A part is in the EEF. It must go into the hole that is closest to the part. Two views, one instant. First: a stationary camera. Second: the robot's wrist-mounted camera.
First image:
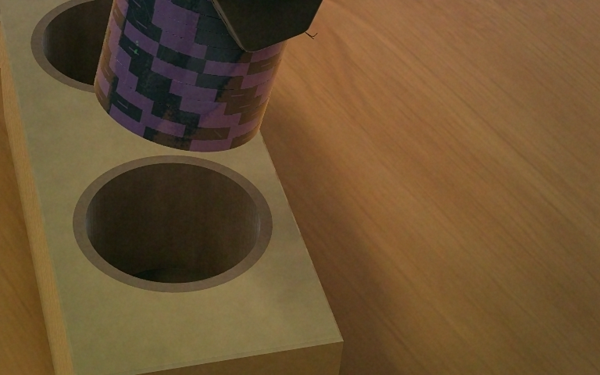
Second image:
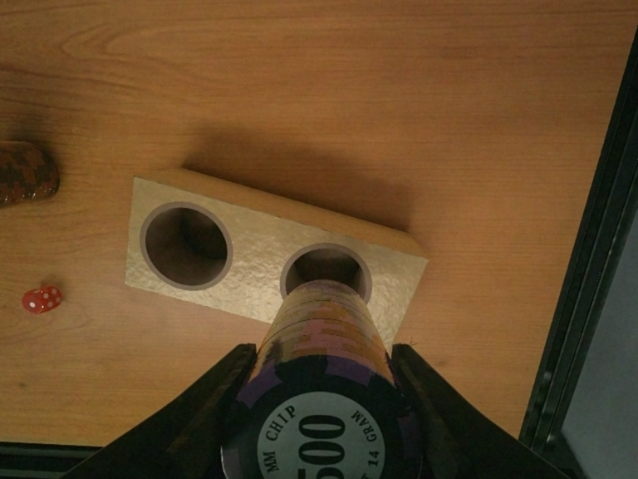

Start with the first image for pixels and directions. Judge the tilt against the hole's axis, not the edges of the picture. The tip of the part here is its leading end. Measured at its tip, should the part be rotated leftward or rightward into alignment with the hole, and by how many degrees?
Rightward, 12°
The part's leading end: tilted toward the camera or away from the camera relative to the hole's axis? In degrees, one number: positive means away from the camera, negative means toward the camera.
-5
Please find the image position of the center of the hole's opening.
(173, 220)
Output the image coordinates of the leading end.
(178, 100)
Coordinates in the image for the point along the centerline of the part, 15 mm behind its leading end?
(193, 46)
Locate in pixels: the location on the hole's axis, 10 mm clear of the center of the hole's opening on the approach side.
(174, 190)
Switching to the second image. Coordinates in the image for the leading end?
(323, 326)
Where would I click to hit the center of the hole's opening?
(325, 286)
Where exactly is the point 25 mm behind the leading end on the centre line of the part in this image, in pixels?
(323, 353)
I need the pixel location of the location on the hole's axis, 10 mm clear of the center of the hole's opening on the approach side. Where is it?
(325, 295)
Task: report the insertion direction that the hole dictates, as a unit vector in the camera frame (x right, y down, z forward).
[0.04, -0.30, 0.95]
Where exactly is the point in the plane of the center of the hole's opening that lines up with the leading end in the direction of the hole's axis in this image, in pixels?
(325, 285)
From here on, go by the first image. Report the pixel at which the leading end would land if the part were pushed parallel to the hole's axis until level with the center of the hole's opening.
(175, 219)
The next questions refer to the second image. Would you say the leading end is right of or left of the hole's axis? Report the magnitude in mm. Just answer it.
0.0 mm
